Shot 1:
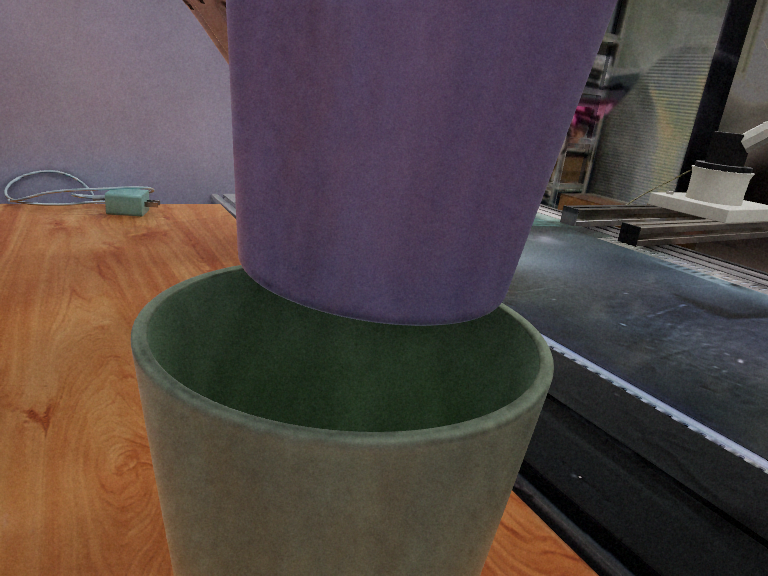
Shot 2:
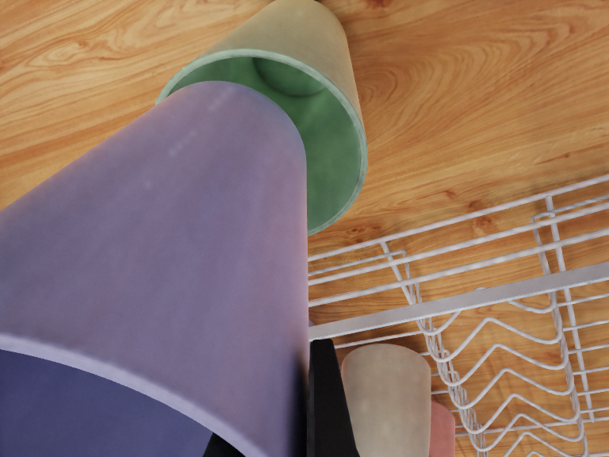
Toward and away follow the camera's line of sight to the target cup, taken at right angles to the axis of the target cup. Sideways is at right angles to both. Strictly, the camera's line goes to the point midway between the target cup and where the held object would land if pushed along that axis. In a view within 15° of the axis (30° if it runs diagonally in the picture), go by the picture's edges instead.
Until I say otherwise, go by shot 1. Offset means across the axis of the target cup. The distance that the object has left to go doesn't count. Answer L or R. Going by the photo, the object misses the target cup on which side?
R

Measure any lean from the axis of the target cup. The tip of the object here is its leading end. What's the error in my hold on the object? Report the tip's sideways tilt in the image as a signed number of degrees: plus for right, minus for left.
-3.1°

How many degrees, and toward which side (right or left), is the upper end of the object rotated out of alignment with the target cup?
3.1° to the right

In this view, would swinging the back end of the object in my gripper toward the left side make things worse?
No

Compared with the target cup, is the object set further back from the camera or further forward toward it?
Further back

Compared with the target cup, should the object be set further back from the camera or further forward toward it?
Further forward

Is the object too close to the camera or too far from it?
Too far
